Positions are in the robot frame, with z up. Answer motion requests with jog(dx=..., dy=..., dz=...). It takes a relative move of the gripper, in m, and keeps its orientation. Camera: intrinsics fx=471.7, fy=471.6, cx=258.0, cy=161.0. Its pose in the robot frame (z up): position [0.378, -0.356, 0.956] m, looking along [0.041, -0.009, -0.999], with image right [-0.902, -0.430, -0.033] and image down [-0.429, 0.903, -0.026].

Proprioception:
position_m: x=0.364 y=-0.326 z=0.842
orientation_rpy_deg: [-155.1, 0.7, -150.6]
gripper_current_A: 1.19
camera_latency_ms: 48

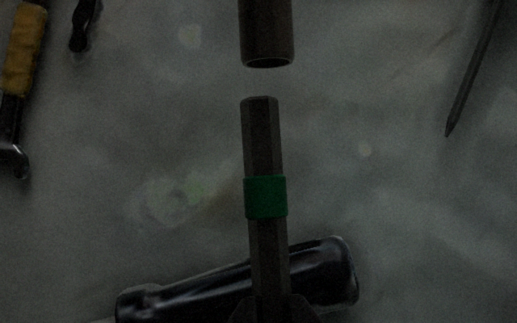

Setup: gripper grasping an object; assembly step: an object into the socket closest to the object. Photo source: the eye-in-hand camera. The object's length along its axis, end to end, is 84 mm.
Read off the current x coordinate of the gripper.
0.364 m
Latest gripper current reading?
1.19 A
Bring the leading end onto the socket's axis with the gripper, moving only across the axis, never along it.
jog(dx=-0.002, dy=-0.001, dz=0.005)
